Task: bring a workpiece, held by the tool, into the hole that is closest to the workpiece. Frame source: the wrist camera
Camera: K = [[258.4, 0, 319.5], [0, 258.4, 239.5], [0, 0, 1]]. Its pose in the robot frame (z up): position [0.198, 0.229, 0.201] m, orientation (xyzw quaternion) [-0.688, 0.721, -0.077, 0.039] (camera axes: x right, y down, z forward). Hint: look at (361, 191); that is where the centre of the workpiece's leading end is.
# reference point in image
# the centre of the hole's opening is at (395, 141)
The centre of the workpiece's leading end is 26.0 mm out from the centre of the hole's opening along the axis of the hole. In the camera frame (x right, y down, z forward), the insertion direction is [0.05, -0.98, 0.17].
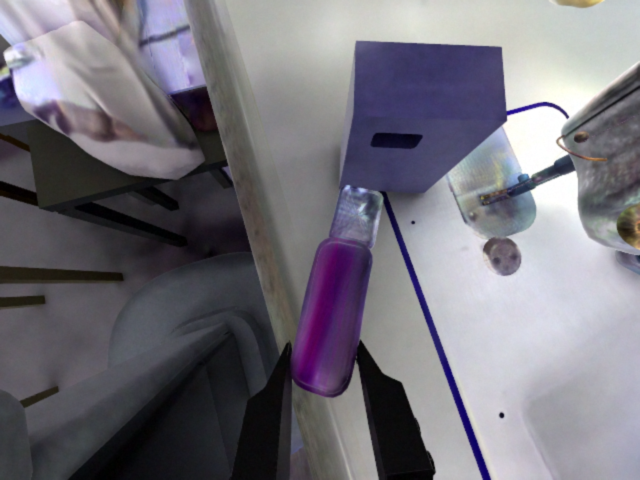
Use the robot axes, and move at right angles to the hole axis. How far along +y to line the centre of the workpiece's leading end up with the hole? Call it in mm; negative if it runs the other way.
-15

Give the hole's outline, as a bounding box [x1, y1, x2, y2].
[369, 132, 424, 149]

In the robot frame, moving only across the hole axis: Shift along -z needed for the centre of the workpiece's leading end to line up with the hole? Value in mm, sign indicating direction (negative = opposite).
-9

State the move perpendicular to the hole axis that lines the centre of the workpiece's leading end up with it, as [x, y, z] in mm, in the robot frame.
[-1.6, -15.5, 8.8]

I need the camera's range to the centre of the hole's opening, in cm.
15.2 cm

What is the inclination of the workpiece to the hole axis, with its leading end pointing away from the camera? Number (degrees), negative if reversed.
8

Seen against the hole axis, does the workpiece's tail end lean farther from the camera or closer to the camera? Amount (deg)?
Closer, 8°

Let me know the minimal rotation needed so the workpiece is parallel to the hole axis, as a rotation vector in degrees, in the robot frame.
[-1, -5, 11]

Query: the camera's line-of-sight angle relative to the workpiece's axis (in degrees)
62°

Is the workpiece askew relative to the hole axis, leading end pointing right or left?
Right

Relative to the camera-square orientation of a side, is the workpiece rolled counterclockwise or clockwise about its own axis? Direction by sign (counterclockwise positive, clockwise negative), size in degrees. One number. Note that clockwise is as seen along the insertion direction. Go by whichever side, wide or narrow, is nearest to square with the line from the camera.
-2

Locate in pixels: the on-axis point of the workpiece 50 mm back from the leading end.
(342, 281)

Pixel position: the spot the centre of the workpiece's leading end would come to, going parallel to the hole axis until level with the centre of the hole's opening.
(363, 147)

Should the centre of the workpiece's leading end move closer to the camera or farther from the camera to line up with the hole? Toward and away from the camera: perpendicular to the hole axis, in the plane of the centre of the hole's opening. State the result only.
Closer

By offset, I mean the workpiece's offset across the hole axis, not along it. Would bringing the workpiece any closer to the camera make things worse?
No
